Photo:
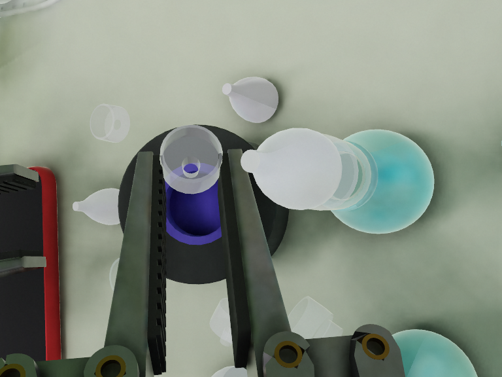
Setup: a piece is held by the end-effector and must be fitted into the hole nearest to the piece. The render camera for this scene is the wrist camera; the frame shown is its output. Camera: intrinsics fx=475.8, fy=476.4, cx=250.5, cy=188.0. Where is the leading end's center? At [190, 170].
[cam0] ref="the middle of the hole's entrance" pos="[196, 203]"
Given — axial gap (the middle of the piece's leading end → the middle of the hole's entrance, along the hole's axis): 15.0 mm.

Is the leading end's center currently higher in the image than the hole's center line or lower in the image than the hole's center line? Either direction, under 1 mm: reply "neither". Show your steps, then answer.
Leading end at [190, 170], hole at [196, 203]
Gap along the axis ≈ 15.0 mm
Pushed straight in, it lands at [197, 174]
Its miss has a component of 29.0 px toward the top of the picture
Scale that way ≈ 2.69 px/mm
Offset = 29.0 / 2.69 = 10.8 mm
=> higher
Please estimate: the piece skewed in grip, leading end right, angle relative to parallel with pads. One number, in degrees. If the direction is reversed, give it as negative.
-1
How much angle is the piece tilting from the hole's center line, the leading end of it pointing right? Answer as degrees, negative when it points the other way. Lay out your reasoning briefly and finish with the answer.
Leading end at [190, 170]
10 mm back along its center line: [191, 160]
If it were straight, that would be at [185, 167]
The difference has a component of 5.1 px right
At about 3.11 px/mm, that's 5.1 / 3.11 = 1.6 mm
Its tail end leans asin(1.6 / 10) = 9° that way, so its leading end points left
=> -9
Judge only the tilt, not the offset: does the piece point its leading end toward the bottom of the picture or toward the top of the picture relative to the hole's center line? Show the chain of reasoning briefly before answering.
Leading end at [190, 170]
10 mm back along its center line: [191, 160]
If it were straight, that would be at [185, 167]
The difference has a component of 7.2 px toward the top of the picture
At about 3.11 px/mm, that's 7.2 / 3.11 = 2.3 mm
Its tail end leans asin(2.3 / 10) = 13° that way, so its leading end points toward the bottom of the picture
=> down
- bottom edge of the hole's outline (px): [196, 236]
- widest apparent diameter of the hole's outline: 66 px
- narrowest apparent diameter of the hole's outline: 65 px
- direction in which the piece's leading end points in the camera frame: [-0.13, 0.29, 0.95]
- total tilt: 17 degrees
